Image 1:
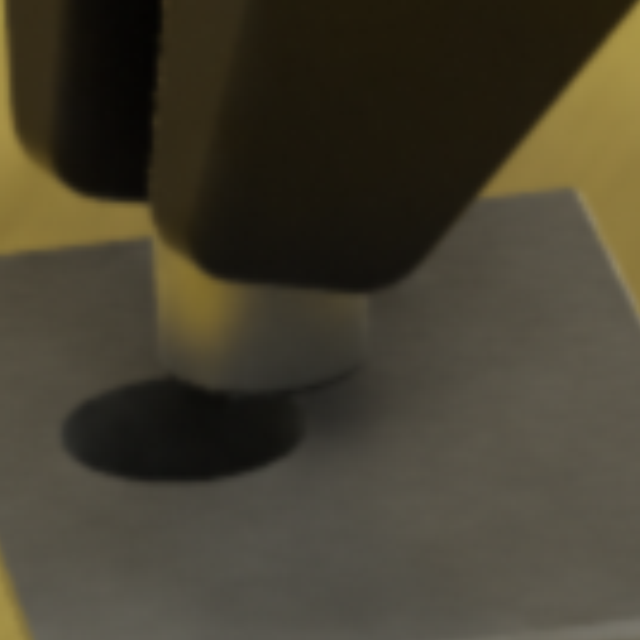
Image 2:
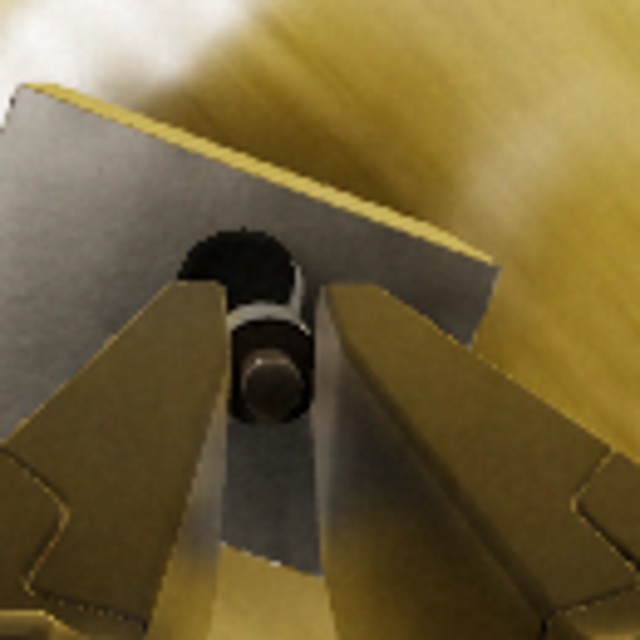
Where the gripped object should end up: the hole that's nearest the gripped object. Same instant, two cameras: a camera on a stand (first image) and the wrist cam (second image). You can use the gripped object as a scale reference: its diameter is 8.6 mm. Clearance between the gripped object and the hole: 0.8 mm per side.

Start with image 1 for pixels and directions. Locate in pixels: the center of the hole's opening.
(184, 429)
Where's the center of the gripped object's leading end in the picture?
(264, 359)
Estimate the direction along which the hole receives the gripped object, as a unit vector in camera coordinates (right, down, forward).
[0.06, 0.94, 0.35]
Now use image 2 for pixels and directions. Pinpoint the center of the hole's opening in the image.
(239, 291)
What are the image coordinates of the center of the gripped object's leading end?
(261, 354)
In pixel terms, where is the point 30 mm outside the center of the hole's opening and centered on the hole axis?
(254, 360)
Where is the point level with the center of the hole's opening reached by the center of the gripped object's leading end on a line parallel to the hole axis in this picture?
(260, 352)
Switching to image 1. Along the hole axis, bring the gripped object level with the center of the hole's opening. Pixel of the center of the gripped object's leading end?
(265, 383)
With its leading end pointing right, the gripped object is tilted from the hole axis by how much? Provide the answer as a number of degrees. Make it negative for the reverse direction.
0
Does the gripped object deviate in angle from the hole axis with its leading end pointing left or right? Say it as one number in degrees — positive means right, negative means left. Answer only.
0
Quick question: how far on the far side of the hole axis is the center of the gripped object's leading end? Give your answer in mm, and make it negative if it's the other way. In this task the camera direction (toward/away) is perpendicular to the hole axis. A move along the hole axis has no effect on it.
4
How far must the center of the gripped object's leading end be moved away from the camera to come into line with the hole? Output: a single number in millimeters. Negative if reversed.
-4
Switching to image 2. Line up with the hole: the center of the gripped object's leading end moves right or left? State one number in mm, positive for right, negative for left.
-2
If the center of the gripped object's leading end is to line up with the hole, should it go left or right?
left
